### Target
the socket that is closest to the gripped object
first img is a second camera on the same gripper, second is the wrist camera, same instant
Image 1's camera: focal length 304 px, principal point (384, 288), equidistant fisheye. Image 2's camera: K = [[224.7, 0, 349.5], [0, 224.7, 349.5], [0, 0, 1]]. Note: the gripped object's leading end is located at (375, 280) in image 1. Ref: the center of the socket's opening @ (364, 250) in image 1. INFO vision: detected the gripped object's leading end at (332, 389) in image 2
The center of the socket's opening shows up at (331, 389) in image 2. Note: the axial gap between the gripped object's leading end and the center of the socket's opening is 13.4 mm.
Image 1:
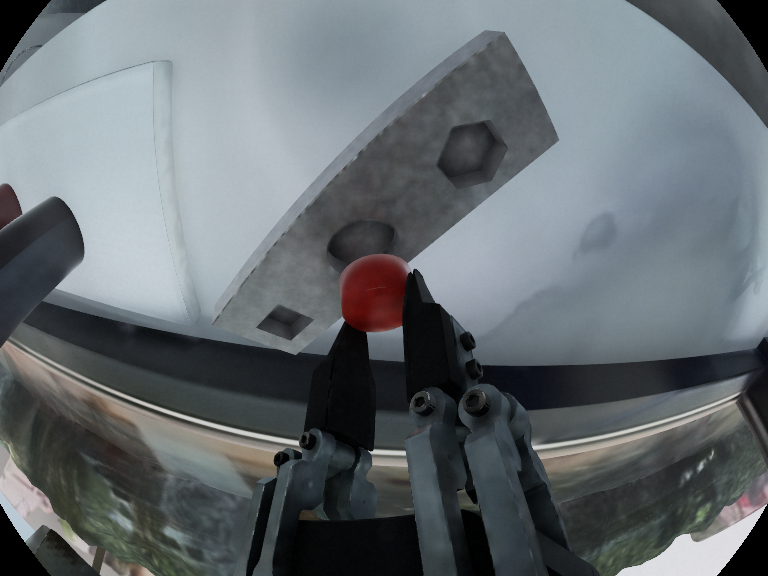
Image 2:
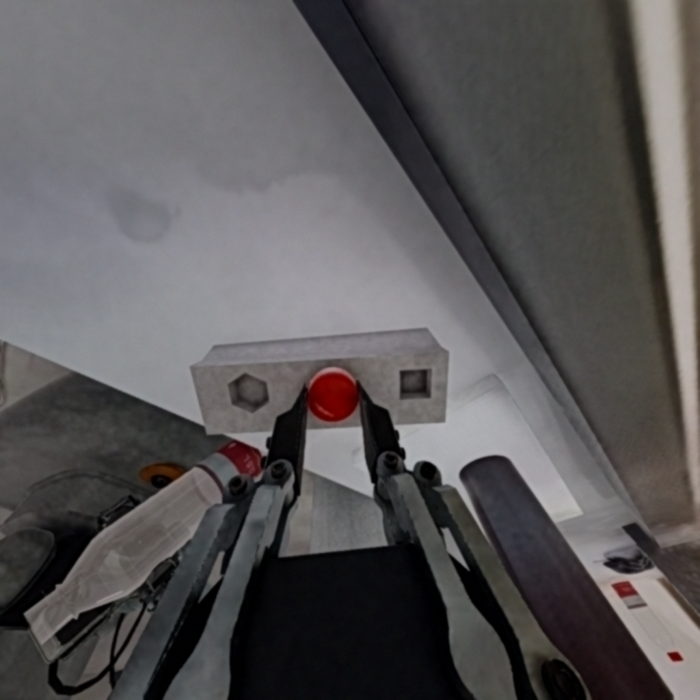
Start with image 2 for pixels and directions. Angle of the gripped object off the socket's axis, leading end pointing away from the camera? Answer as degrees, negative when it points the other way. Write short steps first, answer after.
If it were straight, the gripped object would be seen about 25° from end-on
It's seen about 24° from end-on
Its rear end leans 25 - 24 = 1° toward the camera, so its leading end points away from the camera
So: 1
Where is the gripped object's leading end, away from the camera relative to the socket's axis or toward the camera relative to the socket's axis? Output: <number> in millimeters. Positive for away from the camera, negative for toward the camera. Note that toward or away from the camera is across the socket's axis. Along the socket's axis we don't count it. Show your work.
Image 2: leading end at (332, 389), socket at (331, 389)
Image 1: leading end at (375, 280), socket at (364, 250)
Let g be the gap along the axis, d the offset away from image 2's camera, and s the offset to the right in image 2
s ≈ 0.8 mm
In image 2 it looks -0.1 mm out along the axis: 0.42 g + 0.91 d - 0.01 s = -0.1
In image 1 it looks 13.5 mm out along the axis: 0.65 g - 0.72 d + 0.24 s = 13.5
Solving: g = 13.5 mm, d = -6.3 mm
So: -6.3
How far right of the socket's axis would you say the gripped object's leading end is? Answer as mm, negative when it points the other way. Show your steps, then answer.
Leading end at (332, 389), socket at (331, 389)
Gap along the axis ≈ 13.4 mm
Pushed straight in, it lands at (334, 381)
Its miss has a component of 1.1 px right
Scale that way ≈ 1.36 px/mm
Offset = 1.1 / 1.36 = 0.8 mm
So: 0.8
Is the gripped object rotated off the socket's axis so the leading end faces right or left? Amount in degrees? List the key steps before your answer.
Leading end at (332, 389)
10 mm back along its center line: (333, 395)
If it were straight, that would be at (331, 395)
The difference has a component of 1.5 px right
At about 1.59 px/mm, that's 1.5 / 1.59 = 0.9 mm
Its rear end leans asin(0.9 / 10) = 5° that way, so its leading end points left
So: left, 5°
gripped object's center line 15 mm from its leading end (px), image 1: (381, 308)
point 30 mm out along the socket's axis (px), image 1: (378, 301)
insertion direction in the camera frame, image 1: [-0.23, -0.72, 0.66]
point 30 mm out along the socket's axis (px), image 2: (327, 409)
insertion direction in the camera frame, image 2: [0.00, -0.25, 0.97]
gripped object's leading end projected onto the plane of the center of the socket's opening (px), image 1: (369, 259)
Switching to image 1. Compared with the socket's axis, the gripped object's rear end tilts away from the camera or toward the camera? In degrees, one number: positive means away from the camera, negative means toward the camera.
3
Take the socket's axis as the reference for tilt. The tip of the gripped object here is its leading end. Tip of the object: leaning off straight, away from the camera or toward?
Toward
